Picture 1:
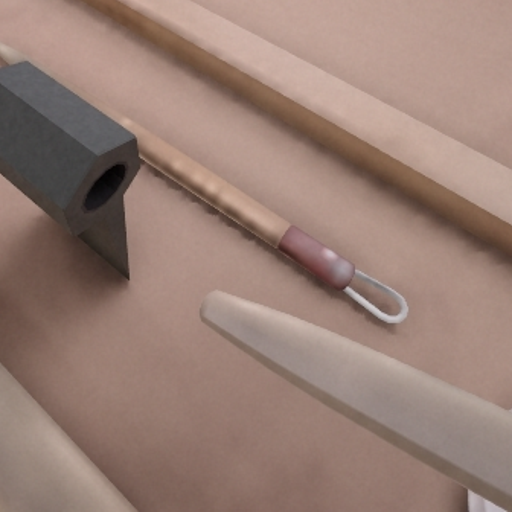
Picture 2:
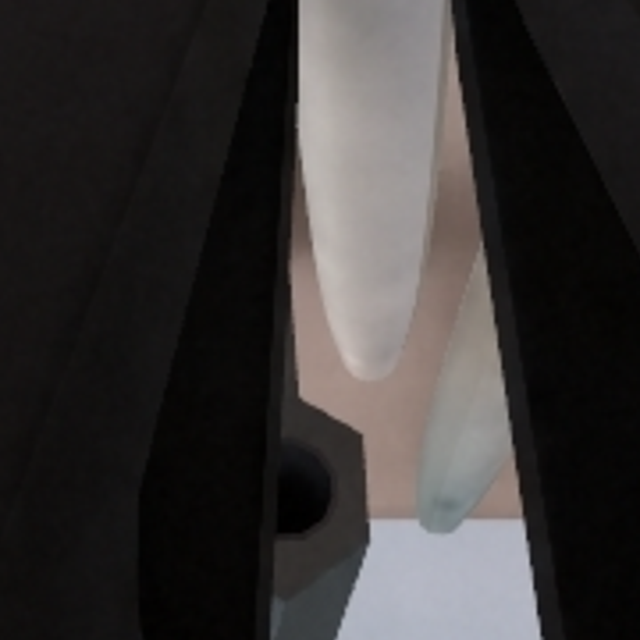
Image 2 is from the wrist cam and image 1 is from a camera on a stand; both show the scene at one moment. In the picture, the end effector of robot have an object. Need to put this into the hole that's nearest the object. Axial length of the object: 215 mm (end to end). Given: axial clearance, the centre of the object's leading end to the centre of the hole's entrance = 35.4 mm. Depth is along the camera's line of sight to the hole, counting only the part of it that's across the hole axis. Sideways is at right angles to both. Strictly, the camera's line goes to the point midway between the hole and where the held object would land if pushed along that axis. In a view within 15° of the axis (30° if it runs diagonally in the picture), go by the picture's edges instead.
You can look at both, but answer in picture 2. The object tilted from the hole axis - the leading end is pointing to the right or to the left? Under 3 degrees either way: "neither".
Right

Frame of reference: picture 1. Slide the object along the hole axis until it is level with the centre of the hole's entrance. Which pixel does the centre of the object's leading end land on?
(85, 206)

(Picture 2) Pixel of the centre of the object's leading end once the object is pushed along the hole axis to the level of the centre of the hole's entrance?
(331, 490)

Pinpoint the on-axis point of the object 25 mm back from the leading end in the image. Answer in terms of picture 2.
(369, 273)

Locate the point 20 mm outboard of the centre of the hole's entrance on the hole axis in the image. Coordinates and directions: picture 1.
(169, 235)

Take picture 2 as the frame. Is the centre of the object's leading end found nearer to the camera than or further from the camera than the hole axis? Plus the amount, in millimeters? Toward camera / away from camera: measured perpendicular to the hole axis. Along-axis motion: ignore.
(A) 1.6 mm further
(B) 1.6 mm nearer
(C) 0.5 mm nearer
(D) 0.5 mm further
A

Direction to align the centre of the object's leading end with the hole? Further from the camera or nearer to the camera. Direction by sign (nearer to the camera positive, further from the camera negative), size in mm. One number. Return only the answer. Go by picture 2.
1.6

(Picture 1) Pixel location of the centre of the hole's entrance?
(105, 187)

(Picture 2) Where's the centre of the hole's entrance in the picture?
(283, 487)

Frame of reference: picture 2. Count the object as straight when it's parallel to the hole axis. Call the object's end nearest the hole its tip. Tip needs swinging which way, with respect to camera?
Toward the camera.

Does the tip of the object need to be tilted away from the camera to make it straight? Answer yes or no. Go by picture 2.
no

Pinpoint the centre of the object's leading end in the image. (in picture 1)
(204, 303)

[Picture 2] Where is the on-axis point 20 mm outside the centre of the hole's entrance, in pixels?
(301, 416)

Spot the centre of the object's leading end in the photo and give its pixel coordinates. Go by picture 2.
(370, 360)

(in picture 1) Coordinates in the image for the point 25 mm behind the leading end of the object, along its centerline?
(323, 364)

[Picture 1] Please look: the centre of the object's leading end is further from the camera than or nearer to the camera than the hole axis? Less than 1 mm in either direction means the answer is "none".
Nearer

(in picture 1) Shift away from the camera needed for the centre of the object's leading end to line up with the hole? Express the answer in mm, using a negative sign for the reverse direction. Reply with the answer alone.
2.7
